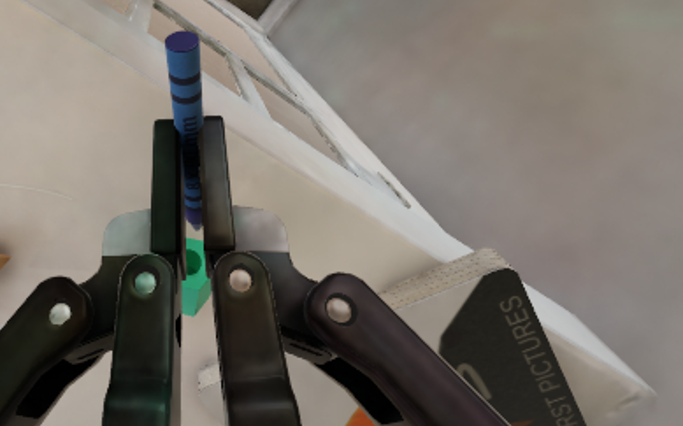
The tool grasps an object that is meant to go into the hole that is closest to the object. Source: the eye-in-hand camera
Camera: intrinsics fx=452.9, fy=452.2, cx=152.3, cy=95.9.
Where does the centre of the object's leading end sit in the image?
(197, 228)
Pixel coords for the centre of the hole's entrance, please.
(188, 262)
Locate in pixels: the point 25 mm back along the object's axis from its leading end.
(194, 189)
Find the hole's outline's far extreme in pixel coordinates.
(190, 249)
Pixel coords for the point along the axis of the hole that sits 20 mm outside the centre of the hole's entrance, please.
(190, 244)
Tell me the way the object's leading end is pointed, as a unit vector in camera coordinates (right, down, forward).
[0.11, 0.70, 0.71]
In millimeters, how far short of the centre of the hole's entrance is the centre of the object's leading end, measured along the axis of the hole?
36.2 mm
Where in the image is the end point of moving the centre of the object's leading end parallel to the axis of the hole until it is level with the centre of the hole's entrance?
(192, 261)
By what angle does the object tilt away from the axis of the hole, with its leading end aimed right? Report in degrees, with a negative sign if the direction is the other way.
+6
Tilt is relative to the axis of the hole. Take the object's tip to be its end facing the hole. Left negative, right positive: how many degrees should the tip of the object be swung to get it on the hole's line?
-6°
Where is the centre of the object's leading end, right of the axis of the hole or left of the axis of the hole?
right
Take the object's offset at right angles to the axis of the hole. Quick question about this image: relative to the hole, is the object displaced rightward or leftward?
It's displaced rightward.
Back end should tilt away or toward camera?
toward
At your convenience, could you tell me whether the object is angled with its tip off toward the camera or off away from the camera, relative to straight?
Toward
